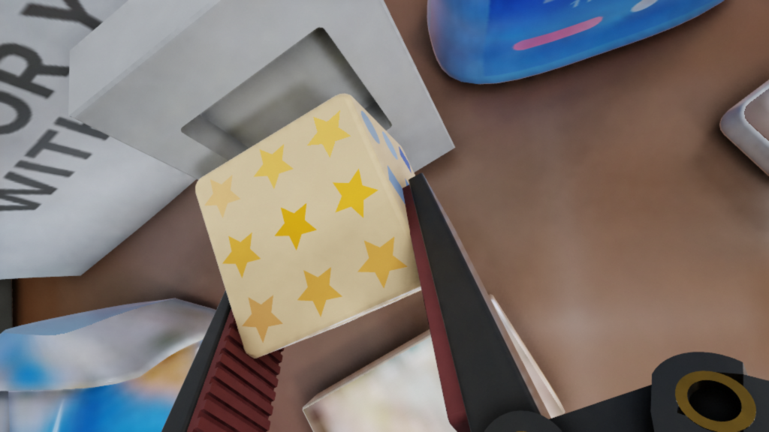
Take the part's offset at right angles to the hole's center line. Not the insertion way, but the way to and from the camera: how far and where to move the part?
1.0 mm closer to the camera
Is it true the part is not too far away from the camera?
No
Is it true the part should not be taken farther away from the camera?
Yes
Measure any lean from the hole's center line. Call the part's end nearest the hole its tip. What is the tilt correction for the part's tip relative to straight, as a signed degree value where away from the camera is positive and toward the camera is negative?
+14°
